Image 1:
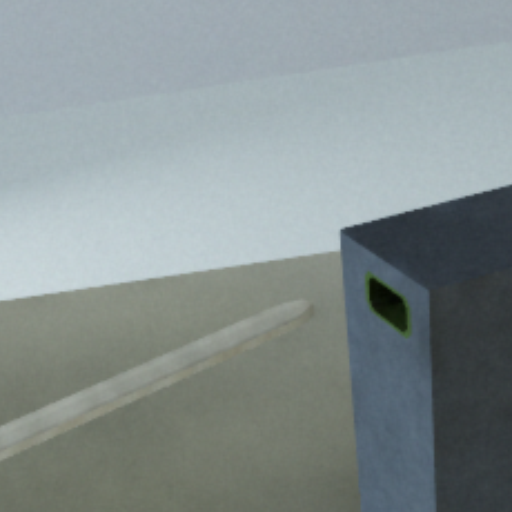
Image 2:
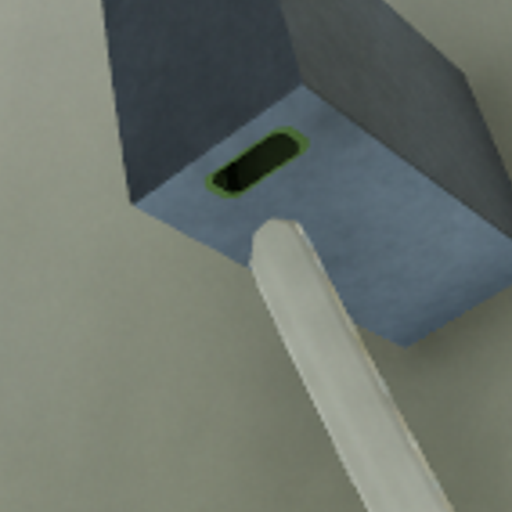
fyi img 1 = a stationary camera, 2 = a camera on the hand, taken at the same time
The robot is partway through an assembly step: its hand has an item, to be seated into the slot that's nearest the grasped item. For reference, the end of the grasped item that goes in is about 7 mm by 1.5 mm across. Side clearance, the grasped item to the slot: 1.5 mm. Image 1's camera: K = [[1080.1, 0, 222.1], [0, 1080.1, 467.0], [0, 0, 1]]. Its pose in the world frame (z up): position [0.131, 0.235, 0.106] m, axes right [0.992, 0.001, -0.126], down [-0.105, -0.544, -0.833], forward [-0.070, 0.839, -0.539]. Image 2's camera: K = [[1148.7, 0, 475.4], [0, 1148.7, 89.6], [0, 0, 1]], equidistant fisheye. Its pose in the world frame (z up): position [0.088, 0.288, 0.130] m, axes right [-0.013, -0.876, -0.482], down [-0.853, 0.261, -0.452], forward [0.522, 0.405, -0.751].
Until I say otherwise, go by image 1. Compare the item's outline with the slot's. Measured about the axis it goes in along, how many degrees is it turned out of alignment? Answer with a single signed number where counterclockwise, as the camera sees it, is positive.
+8.2 degrees

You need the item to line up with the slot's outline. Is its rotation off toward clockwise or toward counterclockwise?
It's off toward counterclockwise.

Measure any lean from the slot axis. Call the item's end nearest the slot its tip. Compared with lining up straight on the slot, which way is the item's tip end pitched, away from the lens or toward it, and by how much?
Away from the lens, 5.0°

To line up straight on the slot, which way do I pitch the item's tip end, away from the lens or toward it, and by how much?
Toward the lens, 5.0°

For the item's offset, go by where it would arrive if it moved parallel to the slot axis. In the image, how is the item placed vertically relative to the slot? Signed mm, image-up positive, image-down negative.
+2.2 mm

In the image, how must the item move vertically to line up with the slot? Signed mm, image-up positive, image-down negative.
-2.2 mm

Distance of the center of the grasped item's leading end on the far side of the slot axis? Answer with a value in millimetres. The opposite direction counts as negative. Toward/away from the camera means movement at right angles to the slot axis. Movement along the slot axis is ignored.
-2.4

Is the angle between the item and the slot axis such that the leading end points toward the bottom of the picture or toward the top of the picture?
Up

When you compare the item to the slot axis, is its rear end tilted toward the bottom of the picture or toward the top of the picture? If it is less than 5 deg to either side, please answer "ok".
Down

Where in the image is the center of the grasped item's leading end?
(308, 306)

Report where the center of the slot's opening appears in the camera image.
(387, 304)

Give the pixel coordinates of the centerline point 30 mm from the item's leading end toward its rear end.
(81, 407)

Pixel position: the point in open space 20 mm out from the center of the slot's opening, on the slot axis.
(236, 346)

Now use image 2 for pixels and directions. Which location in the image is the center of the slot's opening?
(256, 163)

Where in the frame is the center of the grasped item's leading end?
(266, 228)

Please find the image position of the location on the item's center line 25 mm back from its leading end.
(372, 440)

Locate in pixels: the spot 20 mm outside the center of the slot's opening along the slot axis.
(297, 321)

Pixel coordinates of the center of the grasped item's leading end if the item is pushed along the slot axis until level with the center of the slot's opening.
(246, 146)

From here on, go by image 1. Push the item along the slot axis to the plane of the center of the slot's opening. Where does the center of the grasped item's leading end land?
(390, 284)

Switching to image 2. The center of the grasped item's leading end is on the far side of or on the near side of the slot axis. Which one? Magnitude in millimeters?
Near side, 3.2 mm

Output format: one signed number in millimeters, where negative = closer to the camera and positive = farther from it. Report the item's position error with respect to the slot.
-3.2
